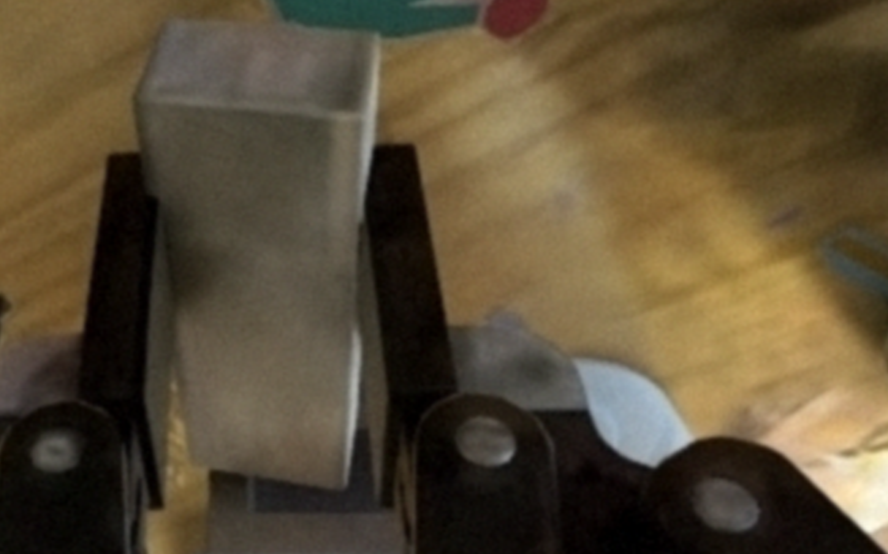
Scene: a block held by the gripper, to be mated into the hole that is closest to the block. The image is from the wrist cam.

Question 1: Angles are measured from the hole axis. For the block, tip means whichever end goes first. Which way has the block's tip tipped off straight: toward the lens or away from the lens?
Away from the lens, by 4°.

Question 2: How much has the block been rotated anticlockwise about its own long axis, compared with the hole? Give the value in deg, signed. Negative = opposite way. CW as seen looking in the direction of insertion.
-11

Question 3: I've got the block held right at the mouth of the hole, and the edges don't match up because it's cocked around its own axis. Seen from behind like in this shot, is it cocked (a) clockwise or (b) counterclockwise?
a

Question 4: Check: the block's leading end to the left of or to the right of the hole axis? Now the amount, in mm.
left, 8.7 mm

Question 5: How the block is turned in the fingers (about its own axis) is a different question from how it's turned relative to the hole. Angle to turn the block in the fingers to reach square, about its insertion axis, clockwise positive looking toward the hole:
-11°

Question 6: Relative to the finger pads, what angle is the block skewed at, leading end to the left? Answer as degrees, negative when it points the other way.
0

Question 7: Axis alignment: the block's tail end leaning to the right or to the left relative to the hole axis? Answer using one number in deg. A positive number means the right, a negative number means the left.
0

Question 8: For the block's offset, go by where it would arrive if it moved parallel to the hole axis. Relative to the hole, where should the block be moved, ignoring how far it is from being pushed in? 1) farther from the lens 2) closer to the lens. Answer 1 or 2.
2
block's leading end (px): (273, 438)
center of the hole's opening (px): (329, 469)
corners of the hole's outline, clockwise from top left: (248, 429), (406, 427), (417, 512), (248, 513)
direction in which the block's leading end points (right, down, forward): [0.10, 0.67, 0.74]
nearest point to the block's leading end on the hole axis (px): (329, 454)
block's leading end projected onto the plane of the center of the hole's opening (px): (274, 453)
